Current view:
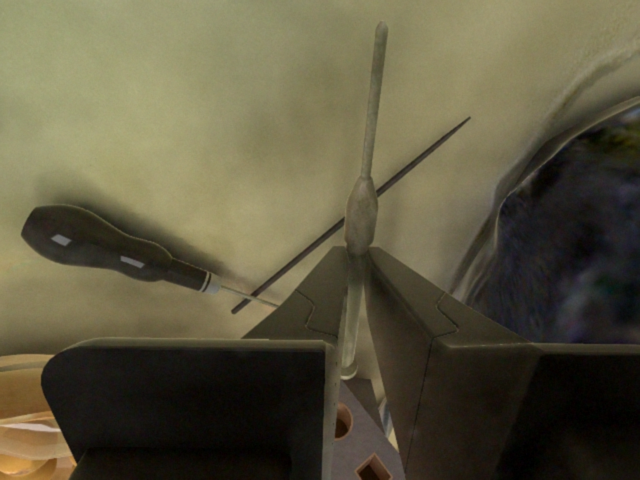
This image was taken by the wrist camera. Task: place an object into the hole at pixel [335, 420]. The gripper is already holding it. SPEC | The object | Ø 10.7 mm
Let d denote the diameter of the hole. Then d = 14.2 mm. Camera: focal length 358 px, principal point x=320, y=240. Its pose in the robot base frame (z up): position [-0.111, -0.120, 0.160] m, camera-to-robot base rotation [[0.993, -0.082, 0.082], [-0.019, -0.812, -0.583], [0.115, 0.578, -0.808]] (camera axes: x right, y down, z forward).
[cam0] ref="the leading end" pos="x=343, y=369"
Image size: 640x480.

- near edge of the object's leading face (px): x=342, y=381
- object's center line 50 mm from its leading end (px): x=353, y=286
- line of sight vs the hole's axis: 13 degrees
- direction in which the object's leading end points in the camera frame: [-0.01, 0.76, 0.65]
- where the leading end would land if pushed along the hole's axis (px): x=341, y=391
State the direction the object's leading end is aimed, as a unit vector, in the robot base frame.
[-0.02, -1.00, -0.09]
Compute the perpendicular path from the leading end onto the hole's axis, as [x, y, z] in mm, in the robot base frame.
[-4.7, -3.1, 11.5]
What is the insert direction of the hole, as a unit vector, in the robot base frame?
[0.02, -0.97, -0.25]
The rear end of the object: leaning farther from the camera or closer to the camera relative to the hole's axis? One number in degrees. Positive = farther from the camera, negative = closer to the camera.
10
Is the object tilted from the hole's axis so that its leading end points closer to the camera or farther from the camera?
closer
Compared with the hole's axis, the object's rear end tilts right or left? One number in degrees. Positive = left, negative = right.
0
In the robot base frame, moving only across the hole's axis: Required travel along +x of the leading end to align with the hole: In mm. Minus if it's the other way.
-5
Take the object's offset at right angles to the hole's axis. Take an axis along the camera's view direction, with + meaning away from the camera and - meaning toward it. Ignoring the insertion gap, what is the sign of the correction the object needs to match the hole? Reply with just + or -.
-
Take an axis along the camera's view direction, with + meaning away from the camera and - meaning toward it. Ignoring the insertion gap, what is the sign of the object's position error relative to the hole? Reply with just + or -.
+
